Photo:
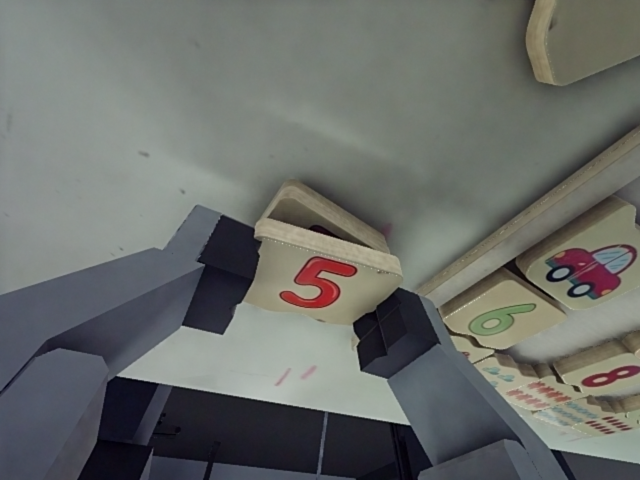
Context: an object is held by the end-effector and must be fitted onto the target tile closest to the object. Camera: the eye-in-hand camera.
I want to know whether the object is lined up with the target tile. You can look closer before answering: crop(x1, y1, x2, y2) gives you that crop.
crop(120, 60, 400, 340)
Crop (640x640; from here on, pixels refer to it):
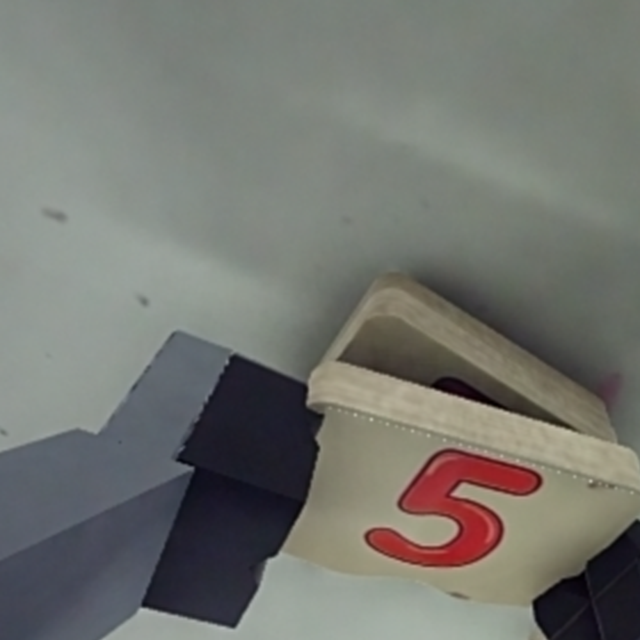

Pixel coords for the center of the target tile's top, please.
(442, 468)

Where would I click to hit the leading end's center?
(446, 486)

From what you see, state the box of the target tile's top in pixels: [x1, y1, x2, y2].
[274, 316, 617, 568]

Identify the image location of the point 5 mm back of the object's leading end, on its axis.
(443, 523)

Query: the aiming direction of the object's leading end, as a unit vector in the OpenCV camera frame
[0.05, -0.70, 0.71]

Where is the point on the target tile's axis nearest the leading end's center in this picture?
(441, 486)

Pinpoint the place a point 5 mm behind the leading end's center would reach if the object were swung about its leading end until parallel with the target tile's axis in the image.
(444, 519)

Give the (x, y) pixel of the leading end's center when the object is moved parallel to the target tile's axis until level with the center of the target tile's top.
(447, 468)

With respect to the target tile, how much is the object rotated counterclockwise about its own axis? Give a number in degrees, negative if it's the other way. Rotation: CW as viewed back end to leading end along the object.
16

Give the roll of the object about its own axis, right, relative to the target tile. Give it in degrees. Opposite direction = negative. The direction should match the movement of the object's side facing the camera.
-16

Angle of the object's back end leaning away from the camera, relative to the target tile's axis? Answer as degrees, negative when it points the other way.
7

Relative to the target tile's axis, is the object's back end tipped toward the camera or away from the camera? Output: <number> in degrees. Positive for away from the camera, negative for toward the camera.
7

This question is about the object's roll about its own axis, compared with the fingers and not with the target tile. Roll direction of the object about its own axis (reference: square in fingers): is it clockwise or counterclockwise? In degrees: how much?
counterclockwise, 9°

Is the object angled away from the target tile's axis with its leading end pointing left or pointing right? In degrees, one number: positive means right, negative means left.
1
